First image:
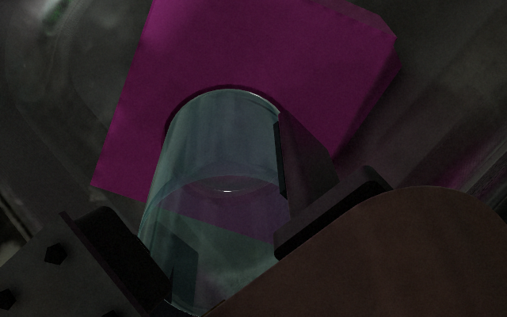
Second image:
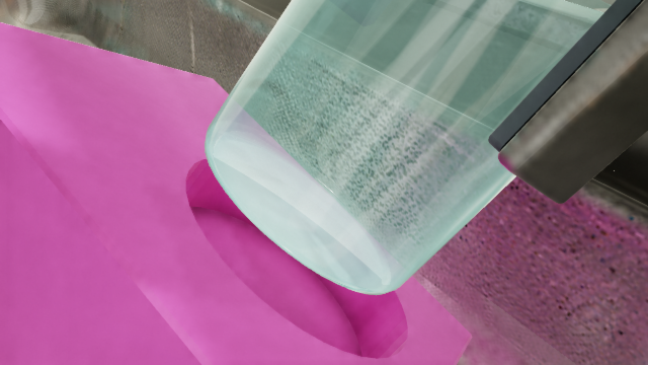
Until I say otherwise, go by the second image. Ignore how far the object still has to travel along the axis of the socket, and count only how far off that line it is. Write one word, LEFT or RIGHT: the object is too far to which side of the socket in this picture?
LEFT
